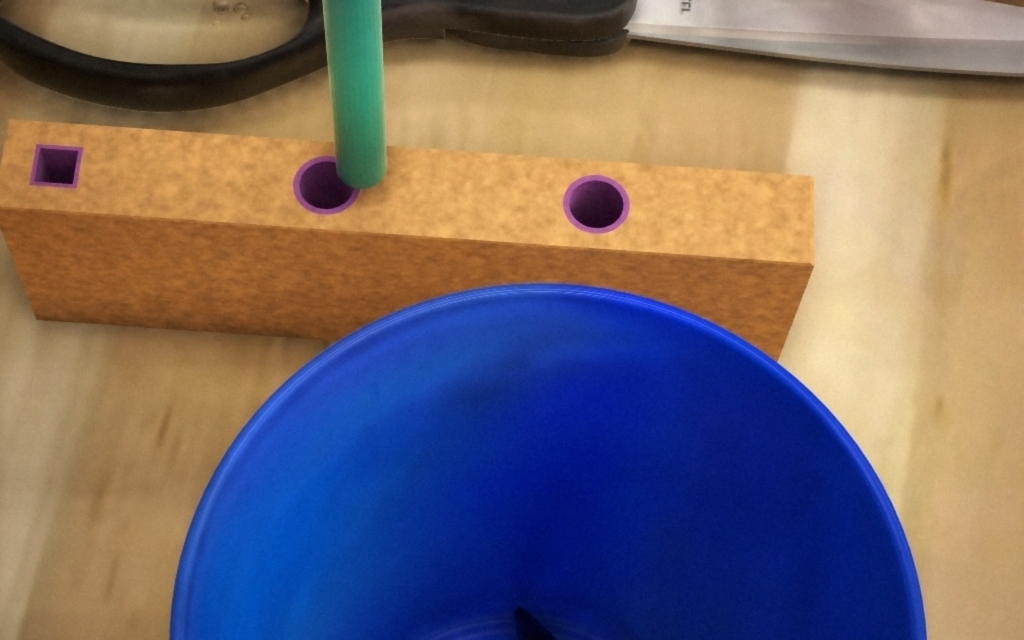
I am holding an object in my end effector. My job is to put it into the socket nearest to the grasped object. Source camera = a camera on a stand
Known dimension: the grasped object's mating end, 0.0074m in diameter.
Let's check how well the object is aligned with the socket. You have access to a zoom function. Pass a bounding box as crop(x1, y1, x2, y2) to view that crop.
crop(230, 80, 420, 270)
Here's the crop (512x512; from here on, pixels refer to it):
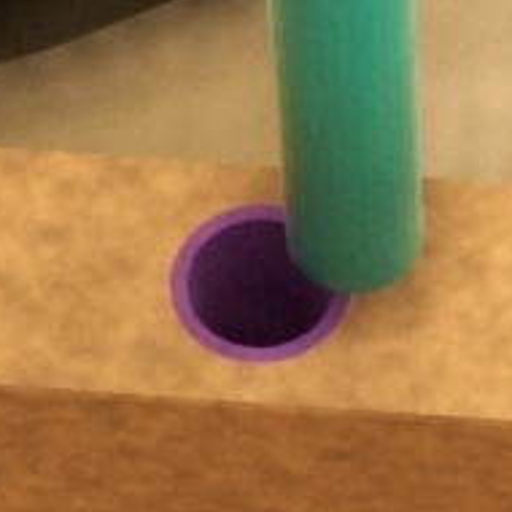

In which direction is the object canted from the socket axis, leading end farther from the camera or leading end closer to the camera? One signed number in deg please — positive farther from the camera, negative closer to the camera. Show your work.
If it were straight, the object would be seen about 29° from end-on
It's seen about 29° from end-on
Its rear end leans 29 - 29 = 0°
Final answer: 0

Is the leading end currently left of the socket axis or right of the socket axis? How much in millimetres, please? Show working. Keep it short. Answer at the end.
Leading end at (355, 248), socket at (260, 283)
Gap along the axis ≈ 2.7 mm
Pushed straight in, it lands at (356, 271)
Its miss has a component of 96.5 px right
Scale that way ≈ 18.28 px/mm
Offset = 96.5 / 18.28 = 5.3 mm
Final answer: 5.3 mm right

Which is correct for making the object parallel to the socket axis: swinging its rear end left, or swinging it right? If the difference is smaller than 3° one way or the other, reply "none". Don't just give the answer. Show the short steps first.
Leading end at (355, 248)
20 mm back along its center line: (345, 61)
If it were straight, that would be at (345, 58)
The difference has a component of 0.4 px left
At about 19.56 px/mm, that's 0.4 / 19.56 = 0.0 mm
Its rear end leans asin(0.0 / 20) = 0° that way
Final answer: none
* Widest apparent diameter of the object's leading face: 133 px
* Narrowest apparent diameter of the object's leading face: 116 px
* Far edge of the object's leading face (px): (351, 189)
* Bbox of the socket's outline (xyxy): [186, 219, 334, 348]
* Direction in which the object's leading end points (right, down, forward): [-0.04, 0.41, 0.91]
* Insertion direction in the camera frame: [-0.04, 0.42, 0.91]
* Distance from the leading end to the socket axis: 5.3 mm
